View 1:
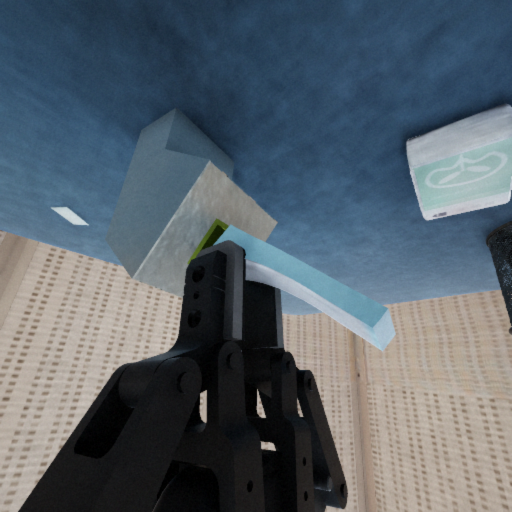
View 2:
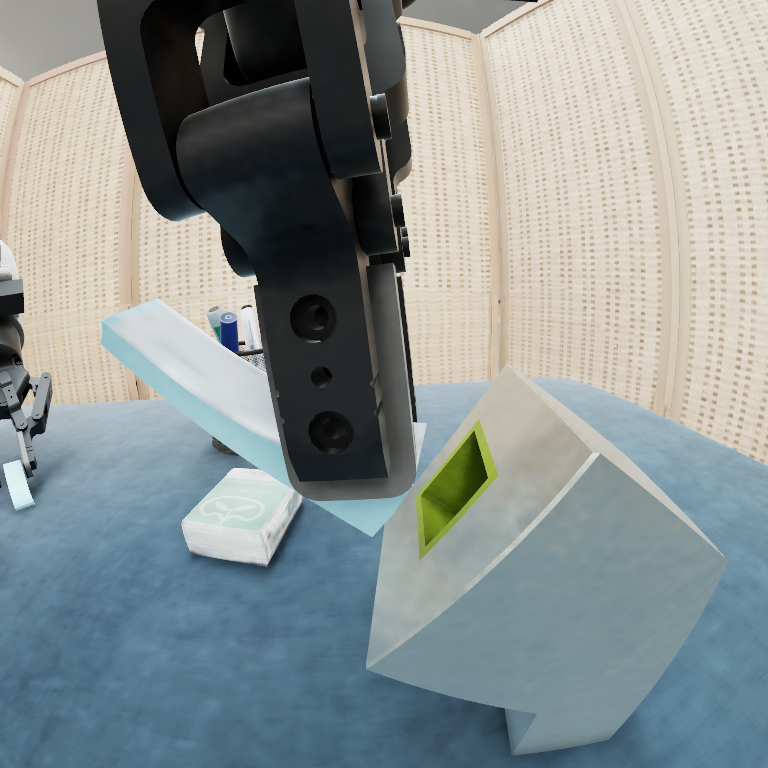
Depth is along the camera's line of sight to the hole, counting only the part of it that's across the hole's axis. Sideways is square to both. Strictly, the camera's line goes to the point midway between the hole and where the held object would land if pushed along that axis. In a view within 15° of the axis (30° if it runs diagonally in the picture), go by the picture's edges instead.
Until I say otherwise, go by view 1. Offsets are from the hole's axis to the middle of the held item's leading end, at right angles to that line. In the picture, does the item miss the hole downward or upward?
It misses upward in the picture.
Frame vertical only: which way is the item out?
Toward the top
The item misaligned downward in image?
No
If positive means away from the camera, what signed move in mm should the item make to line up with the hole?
+6 mm
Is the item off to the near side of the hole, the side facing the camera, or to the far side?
near
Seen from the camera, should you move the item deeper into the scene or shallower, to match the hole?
Deeper
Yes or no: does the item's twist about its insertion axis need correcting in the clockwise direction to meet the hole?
No
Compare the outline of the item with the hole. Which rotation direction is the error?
Clockwise
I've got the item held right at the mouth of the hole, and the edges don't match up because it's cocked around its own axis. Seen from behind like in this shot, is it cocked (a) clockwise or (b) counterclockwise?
a
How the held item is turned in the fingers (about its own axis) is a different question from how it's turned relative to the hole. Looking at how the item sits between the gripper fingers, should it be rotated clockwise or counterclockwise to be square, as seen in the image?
Counterclockwise
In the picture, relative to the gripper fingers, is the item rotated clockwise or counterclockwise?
It's rotated clockwise.
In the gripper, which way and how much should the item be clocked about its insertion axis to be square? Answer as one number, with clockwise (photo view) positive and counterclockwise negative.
-16°
